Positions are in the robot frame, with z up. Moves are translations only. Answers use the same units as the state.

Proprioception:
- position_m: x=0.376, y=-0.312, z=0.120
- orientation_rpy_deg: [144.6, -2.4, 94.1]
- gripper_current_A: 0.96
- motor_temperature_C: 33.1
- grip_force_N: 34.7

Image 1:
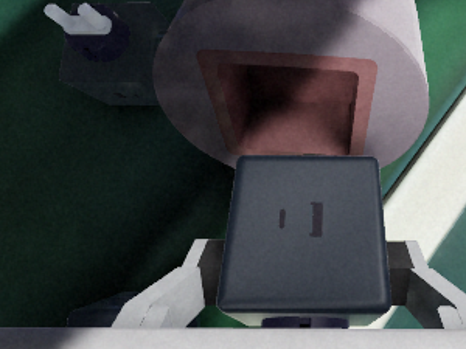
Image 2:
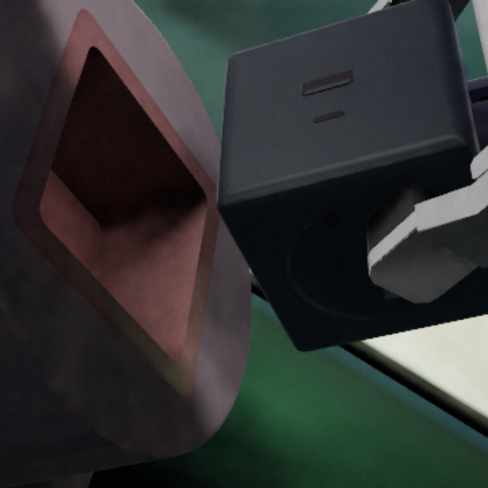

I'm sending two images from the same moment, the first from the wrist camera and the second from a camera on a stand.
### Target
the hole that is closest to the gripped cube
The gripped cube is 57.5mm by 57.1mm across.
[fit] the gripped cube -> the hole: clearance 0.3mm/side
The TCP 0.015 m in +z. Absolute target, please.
x=0.376, y=-0.312, z=0.135
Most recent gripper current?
0.96 A
